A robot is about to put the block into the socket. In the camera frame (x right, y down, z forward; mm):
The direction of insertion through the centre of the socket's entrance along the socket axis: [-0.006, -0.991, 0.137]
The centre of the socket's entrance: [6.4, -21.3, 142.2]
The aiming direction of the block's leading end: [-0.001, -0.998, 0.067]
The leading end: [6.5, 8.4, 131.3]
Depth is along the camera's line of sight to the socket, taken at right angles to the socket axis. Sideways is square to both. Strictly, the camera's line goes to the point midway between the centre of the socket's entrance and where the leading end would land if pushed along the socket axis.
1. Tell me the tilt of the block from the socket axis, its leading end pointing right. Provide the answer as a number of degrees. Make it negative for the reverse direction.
0.4
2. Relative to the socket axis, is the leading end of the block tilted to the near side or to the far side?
near side
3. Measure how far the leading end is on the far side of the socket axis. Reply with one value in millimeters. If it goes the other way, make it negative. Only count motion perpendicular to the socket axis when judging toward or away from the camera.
-7
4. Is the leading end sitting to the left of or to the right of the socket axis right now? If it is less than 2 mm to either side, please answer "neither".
neither
